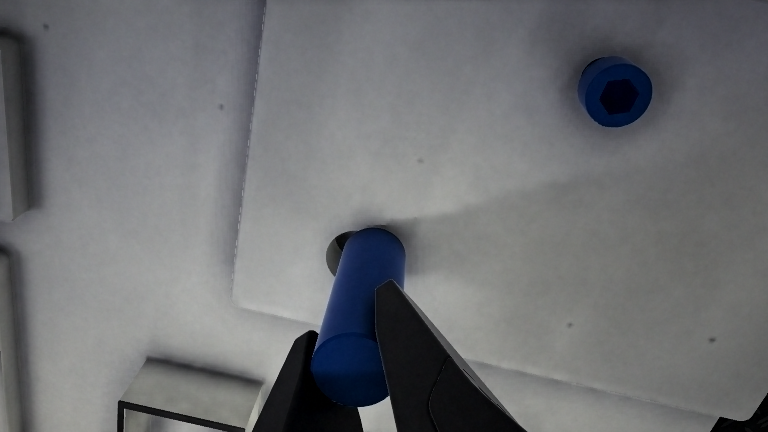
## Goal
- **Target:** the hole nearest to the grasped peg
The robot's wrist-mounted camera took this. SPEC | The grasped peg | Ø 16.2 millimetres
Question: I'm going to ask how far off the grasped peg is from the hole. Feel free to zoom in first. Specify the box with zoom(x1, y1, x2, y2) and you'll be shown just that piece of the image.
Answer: zoom(280, 162, 550, 432)
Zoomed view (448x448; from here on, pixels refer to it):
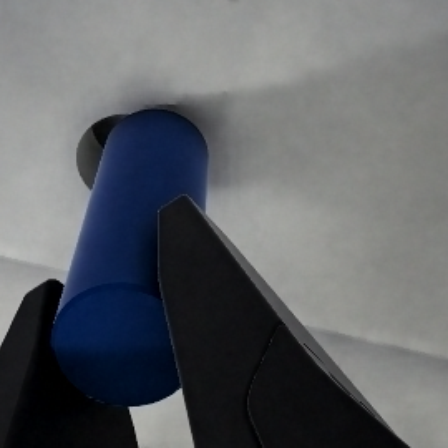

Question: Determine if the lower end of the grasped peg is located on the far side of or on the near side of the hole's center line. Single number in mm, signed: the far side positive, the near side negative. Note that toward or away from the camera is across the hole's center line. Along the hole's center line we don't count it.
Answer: -3.2

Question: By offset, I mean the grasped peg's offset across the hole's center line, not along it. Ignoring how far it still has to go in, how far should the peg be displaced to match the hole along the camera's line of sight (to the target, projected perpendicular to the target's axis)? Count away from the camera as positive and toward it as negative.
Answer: +3.2 mm

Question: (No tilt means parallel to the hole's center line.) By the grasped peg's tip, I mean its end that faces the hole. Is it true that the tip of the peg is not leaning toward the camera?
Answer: Yes

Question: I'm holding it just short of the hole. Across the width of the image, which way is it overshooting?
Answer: To the right.

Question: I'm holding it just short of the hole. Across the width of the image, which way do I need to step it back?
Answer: To the left.

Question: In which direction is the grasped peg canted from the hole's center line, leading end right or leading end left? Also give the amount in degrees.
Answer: Left, 0.6°

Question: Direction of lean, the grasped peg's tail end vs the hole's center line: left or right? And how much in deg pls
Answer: Right, 0.6°
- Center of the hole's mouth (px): (129, 162)
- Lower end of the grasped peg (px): (156, 155)
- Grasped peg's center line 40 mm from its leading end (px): (131, 301)
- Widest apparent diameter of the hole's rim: 107 px
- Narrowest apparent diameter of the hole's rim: 91 px
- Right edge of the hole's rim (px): (181, 173)
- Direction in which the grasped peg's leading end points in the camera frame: [0.06, -0.37, 0.93]
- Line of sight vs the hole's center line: 31.0°
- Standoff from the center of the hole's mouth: 1.8 mm
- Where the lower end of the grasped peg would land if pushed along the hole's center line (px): (157, 150)
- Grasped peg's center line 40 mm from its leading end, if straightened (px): (123, 322)
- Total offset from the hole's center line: 5.1 mm
